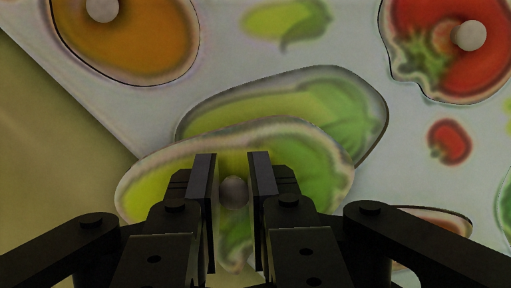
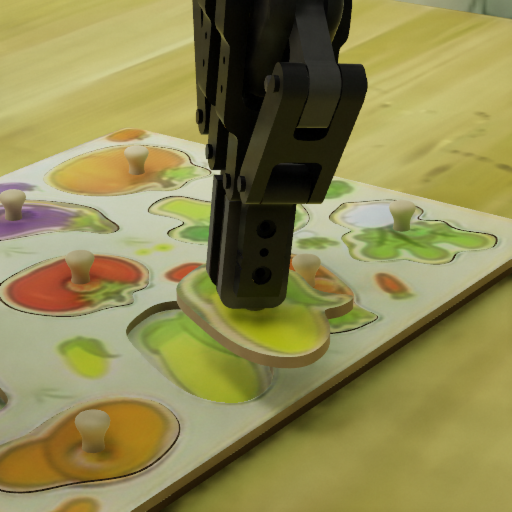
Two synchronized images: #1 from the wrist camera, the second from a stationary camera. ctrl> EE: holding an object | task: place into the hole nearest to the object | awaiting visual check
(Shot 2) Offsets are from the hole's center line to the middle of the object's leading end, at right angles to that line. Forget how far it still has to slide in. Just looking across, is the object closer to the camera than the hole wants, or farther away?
closer
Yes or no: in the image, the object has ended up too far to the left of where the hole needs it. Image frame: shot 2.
No
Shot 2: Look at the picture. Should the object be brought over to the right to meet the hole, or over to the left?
left
